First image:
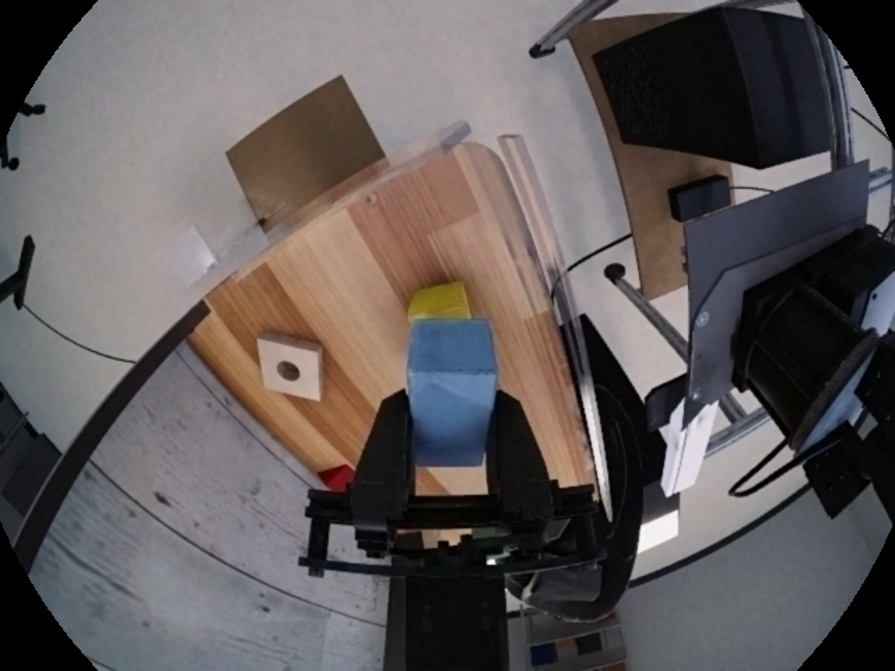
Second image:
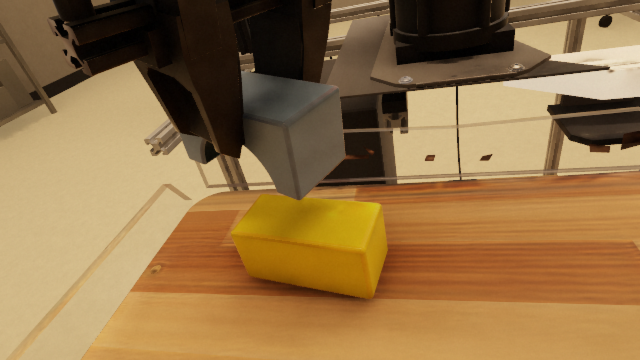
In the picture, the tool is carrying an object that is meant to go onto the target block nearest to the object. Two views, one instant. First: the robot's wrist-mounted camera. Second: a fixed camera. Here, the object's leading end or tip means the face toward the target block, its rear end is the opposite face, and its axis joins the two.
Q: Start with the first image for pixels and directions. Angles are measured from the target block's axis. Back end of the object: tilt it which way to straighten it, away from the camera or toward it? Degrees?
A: Toward the camera, 5°
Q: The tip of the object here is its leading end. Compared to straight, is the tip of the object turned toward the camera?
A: Yes
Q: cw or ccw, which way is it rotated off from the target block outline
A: cw
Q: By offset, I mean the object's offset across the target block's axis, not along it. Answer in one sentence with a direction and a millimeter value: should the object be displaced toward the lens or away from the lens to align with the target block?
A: It should be displaced 12.5 mm away from the lens.
